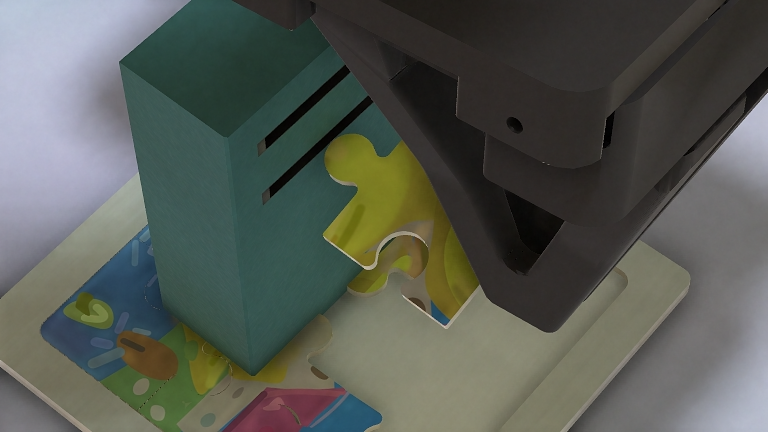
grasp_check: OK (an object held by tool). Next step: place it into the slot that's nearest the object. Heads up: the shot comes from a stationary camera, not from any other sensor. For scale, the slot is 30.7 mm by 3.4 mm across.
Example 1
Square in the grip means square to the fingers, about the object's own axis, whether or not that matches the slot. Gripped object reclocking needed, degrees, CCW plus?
-25°
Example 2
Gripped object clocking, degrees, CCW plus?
+25°
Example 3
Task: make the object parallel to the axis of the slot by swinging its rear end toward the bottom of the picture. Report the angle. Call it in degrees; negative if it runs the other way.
-1
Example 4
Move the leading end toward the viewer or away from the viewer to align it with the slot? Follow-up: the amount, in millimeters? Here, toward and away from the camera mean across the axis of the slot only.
1 mm toward
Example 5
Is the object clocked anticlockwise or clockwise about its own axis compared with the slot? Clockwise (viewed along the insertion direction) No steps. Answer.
anticlockwise
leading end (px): (331, 145)
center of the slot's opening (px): (325, 140)
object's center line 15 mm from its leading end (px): (392, 189)
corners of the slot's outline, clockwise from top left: (269, 187), (379, 84), (379, 95), (270, 198)
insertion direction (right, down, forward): [-0.76, -0.54, 0.36]
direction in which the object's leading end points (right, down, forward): [-0.76, -0.55, 0.36]
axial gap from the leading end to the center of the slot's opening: 1 mm
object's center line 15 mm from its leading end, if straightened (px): (393, 189)
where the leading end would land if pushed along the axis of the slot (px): (326, 142)
